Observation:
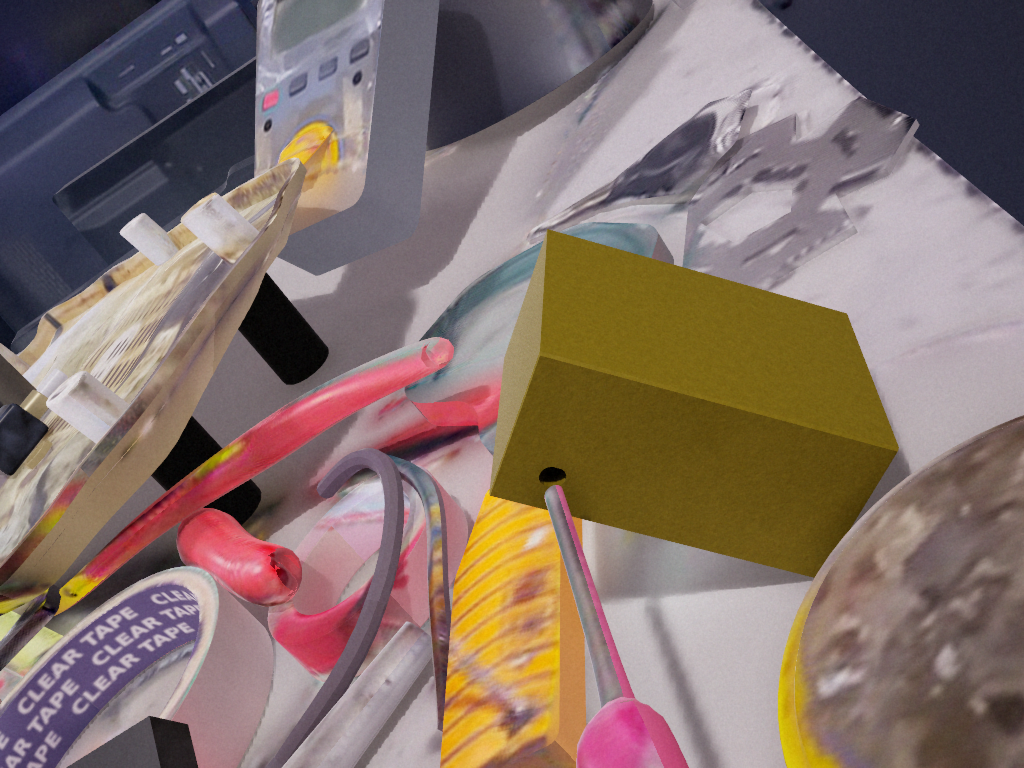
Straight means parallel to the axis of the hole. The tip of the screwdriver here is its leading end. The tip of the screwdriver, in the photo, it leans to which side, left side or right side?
left
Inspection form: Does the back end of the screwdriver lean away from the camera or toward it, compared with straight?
The back end leans 4° toward the camera.
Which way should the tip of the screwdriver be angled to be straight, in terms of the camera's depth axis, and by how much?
Toward the camera, 4°
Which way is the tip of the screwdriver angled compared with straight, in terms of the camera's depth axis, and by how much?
Away from the camera, 4°
